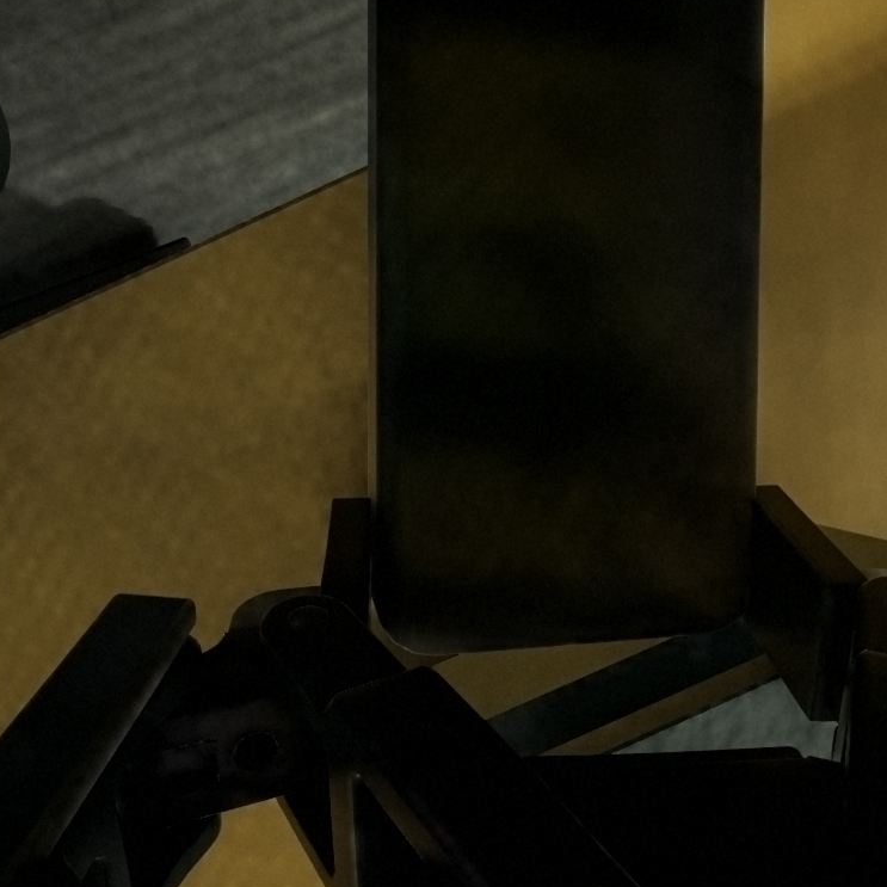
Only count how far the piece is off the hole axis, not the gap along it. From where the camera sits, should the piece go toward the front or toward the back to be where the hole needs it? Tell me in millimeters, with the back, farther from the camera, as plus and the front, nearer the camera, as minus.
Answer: +6 mm
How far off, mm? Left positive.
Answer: 9 mm
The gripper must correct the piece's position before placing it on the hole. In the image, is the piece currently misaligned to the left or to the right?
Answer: To the left
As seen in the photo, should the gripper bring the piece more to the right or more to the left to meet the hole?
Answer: It should bring it more to the right.
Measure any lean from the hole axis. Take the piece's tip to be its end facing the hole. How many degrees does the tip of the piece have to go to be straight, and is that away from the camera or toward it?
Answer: 2°, toward the camera
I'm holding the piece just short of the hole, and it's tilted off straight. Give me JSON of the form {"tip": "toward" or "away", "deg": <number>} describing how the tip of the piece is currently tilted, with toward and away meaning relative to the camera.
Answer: {"tip": "away", "deg": 2}
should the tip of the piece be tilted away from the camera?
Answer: no
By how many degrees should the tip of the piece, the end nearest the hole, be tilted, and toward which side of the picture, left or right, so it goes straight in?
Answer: 20° to the right
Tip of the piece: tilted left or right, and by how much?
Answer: Left by 20°
